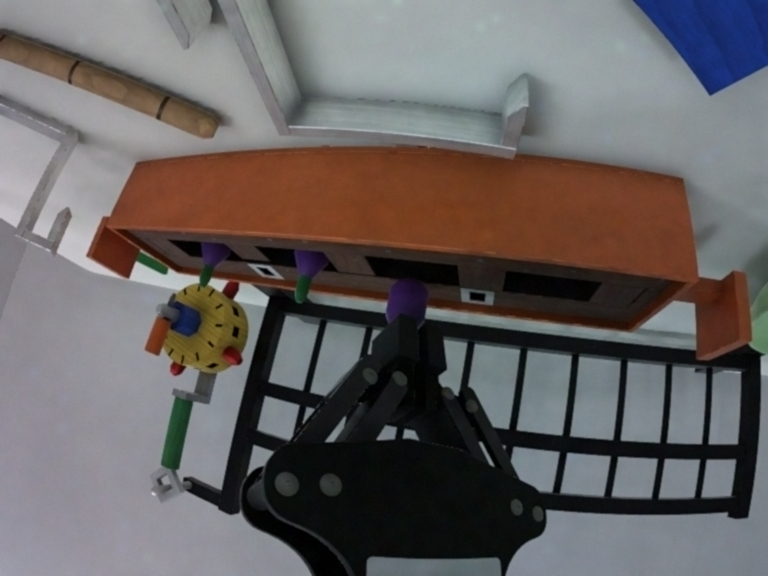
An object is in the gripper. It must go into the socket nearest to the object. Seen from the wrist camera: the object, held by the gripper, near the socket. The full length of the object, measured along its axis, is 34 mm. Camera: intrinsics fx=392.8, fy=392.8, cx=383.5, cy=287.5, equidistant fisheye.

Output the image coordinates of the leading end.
[411, 284]

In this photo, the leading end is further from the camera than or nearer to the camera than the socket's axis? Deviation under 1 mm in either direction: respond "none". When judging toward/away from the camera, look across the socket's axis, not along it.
further

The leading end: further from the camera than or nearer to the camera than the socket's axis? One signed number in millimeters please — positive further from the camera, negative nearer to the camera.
+3.1

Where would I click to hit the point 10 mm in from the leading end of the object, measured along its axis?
[406, 306]

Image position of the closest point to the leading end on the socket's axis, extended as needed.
[410, 281]

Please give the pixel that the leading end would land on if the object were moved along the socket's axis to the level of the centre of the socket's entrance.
[413, 274]

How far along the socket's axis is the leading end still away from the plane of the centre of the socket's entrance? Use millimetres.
3.9 mm

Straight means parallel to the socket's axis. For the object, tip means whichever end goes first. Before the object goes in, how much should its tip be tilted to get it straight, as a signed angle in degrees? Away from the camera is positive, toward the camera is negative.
-7°

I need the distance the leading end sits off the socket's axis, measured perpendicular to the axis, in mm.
3.1
